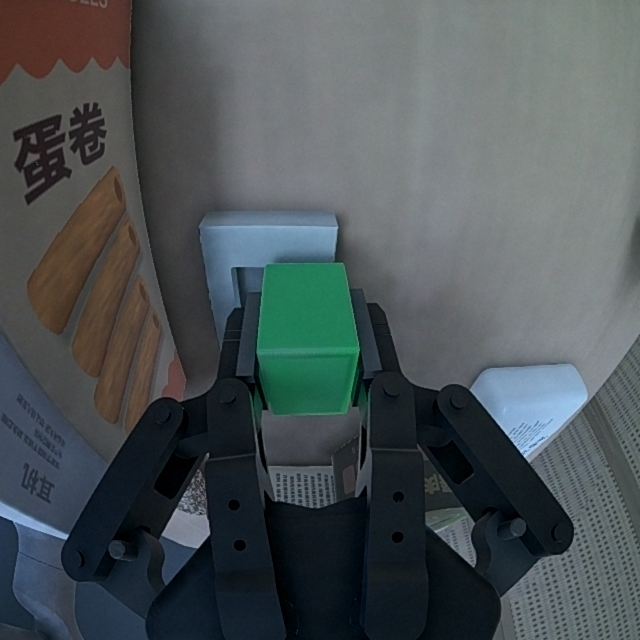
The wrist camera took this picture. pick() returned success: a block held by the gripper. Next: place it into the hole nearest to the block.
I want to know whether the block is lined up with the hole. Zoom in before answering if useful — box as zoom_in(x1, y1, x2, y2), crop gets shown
zoom_in(190, 220, 440, 470)
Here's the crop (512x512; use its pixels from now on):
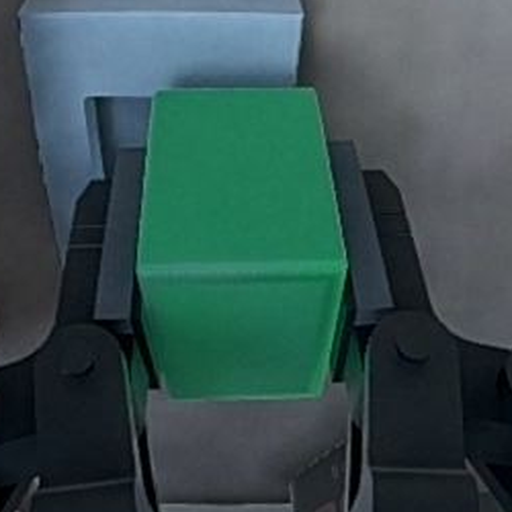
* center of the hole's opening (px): [163, 180]
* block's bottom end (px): [235, 166]
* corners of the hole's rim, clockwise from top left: [83, 96], [240, 97], [232, 250], [102, 249]
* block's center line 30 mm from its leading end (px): [240, 295]
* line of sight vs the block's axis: 44°
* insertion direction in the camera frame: [-0.07, -0.66, 0.75]
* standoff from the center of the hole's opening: 0.0046 m
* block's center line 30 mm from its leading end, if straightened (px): [241, 283]
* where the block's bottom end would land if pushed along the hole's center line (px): [234, 152]
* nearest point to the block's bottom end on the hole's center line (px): [162, 195]

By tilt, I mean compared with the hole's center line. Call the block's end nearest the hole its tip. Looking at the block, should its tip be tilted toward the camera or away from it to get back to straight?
away

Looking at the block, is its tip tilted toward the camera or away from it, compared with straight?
toward

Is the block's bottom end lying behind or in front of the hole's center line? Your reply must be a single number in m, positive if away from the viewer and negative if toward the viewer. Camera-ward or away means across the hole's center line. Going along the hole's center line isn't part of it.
-0.0075

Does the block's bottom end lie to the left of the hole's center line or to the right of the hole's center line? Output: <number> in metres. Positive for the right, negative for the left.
0.0141

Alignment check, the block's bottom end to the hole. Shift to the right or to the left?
left

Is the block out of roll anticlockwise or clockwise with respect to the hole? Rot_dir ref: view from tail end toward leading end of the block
anticlockwise

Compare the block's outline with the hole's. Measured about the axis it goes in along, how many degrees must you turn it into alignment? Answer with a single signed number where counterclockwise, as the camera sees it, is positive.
-3 degrees

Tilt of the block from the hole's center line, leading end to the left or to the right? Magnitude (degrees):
0°
